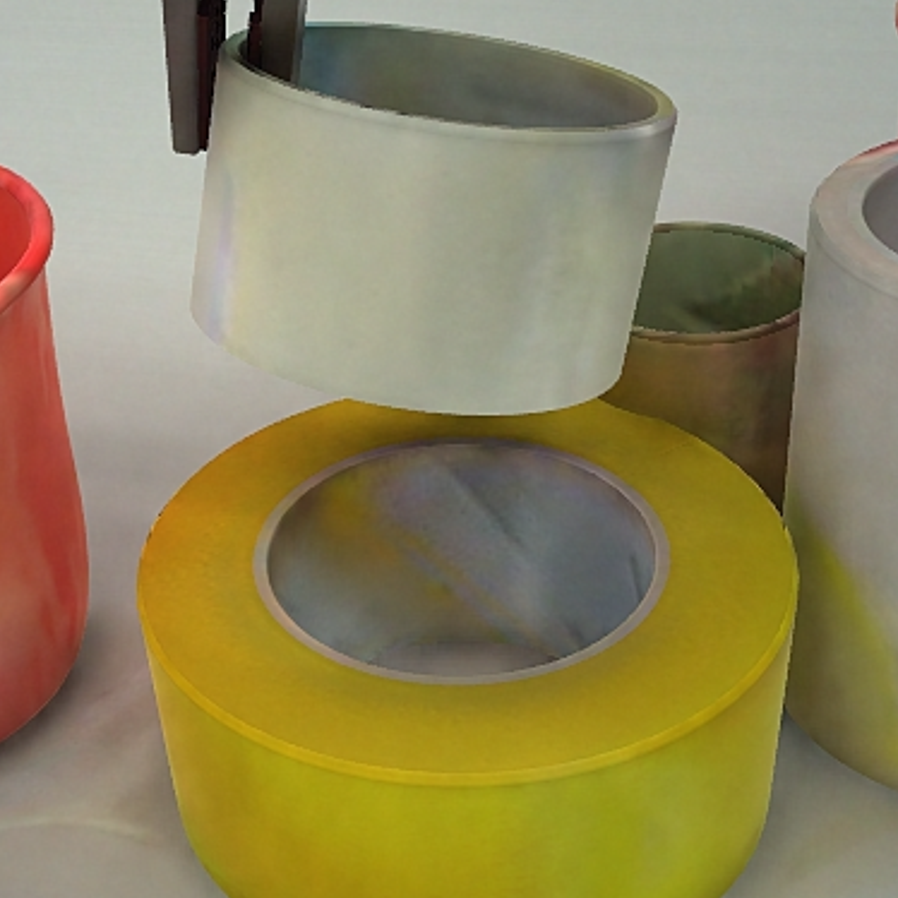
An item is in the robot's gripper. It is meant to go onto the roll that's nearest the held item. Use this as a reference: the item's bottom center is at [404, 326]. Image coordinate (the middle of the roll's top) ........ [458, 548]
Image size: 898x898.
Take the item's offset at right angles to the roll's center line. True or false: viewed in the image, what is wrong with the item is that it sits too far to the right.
False
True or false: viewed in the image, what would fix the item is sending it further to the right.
True
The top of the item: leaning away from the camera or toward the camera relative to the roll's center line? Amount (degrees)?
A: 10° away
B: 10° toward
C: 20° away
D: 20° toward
A
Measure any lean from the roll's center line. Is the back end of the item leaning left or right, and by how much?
Right, 11°
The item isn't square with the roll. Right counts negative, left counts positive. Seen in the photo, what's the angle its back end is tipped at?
-11°
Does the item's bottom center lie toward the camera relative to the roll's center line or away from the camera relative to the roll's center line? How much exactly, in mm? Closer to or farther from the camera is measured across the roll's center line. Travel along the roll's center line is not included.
Away, 27 mm
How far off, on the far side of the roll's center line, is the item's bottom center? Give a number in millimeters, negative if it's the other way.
27
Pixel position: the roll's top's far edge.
[447, 380]
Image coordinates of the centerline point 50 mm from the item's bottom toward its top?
[443, 92]
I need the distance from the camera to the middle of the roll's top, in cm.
37.1 cm
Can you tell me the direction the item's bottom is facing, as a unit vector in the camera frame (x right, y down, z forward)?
[-0.11, 0.91, 0.40]
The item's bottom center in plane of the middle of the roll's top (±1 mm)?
No
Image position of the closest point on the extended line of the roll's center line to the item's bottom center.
[452, 391]
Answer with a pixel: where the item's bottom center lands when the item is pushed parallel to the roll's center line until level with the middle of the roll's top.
[412, 477]
